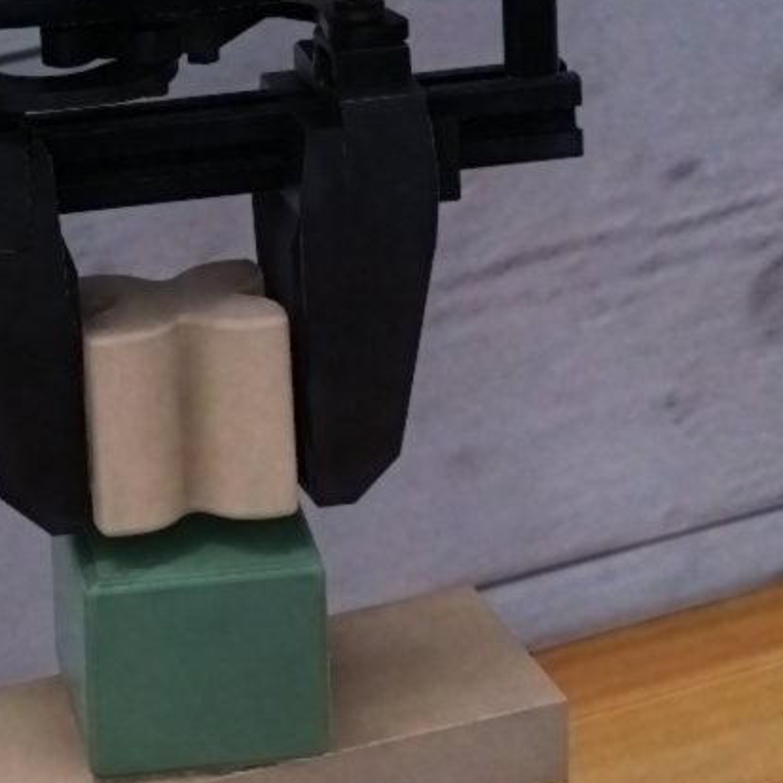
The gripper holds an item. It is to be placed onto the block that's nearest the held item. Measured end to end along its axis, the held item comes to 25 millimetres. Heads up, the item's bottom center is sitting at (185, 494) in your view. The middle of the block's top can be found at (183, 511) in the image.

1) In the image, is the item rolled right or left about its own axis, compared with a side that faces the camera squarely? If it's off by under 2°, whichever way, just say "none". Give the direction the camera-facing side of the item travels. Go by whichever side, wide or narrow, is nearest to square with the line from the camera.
Right

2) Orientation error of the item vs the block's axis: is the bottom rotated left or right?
Right

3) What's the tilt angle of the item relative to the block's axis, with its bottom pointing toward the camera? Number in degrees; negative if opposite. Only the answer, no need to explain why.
10.2

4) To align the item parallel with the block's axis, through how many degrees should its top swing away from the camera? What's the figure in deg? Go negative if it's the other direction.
-10.2
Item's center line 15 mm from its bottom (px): (177, 376)
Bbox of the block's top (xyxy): [47, 440, 324, 587]
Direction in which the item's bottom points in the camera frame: [0.05, 0.93, 0.36]
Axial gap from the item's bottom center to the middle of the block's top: 2 mm
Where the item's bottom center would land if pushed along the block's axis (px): (185, 511)
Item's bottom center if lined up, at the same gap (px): (183, 494)
